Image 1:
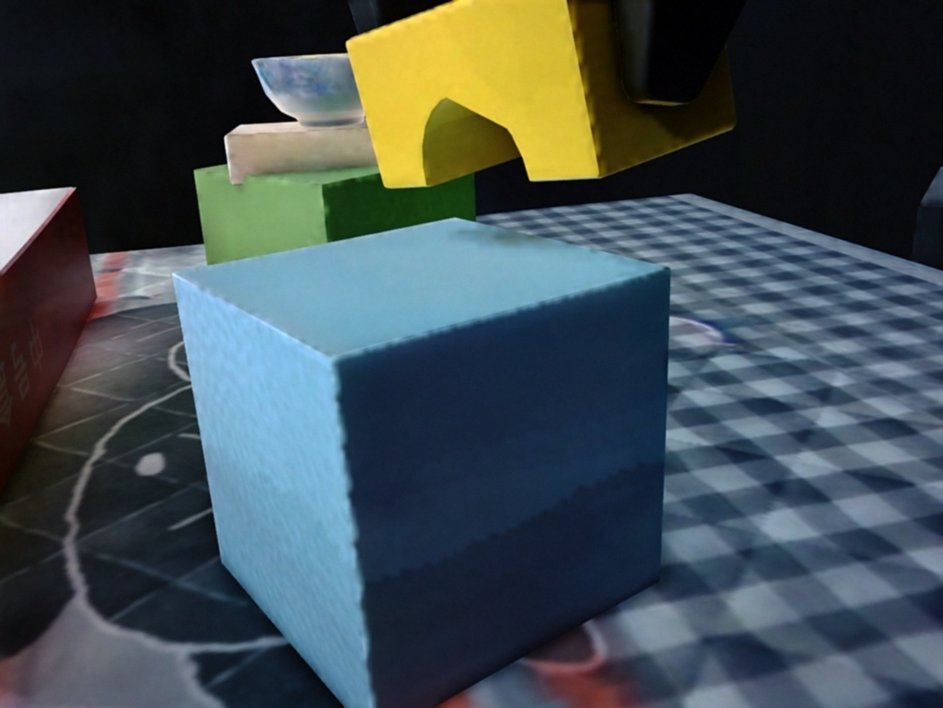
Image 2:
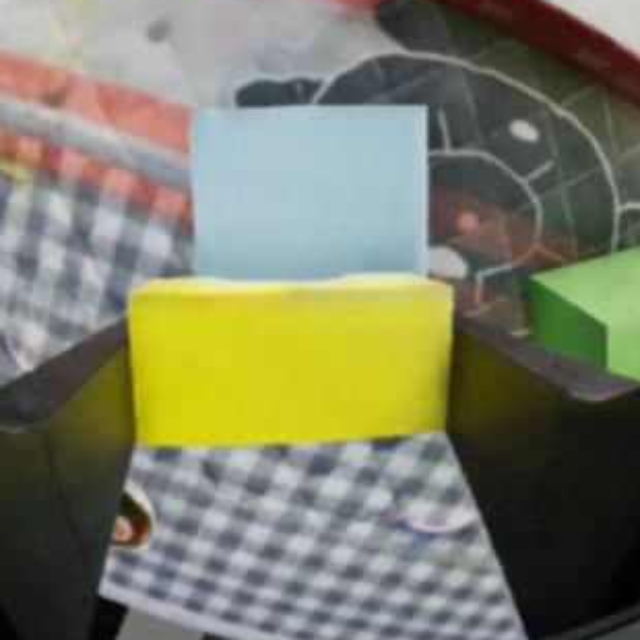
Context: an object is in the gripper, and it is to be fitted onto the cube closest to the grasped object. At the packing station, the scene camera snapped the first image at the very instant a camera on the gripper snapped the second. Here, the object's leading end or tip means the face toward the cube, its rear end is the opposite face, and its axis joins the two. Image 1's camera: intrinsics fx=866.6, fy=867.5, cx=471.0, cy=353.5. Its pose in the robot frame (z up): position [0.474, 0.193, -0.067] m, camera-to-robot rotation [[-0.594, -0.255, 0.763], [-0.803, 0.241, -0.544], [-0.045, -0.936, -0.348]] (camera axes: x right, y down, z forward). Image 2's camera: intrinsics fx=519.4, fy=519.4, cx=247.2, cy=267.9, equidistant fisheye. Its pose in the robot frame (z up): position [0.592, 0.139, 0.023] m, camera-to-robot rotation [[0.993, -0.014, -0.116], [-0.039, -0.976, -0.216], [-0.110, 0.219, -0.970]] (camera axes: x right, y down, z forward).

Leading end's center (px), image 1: [540, 162]
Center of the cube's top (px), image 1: [410, 268]
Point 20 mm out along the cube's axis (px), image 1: [401, 144]
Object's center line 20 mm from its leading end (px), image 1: [514, 39]
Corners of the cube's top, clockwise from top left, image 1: [168, 270], [455, 215], [673, 265], [330, 360]
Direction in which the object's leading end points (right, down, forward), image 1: [0.23, 0.92, 0.31]
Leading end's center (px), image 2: [283, 338]
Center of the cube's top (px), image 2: [311, 229]
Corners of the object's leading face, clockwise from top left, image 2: [151, 278], [408, 271], [405, 391], [157, 400]
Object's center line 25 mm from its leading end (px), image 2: [295, 367]
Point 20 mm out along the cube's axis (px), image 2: [312, 242]
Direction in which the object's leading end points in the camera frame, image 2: [-0.02, -0.08, 1.00]
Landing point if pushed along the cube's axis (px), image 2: [285, 318]
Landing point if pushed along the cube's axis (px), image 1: [542, 250]
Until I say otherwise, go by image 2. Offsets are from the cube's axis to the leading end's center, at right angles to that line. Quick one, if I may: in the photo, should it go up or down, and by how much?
Up, 23 mm
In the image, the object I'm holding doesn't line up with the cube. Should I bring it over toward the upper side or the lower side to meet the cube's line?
upper
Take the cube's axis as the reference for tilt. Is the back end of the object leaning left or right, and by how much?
Right, 7.5°
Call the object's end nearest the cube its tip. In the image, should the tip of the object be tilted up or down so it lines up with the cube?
up
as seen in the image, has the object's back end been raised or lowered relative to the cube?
it's been raised.
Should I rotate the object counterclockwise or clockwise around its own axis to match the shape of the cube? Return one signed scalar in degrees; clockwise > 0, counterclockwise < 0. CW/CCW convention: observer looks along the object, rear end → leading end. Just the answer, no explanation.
-0.6
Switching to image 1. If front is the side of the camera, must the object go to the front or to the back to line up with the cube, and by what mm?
To the front, 8 mm.
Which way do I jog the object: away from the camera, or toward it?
toward
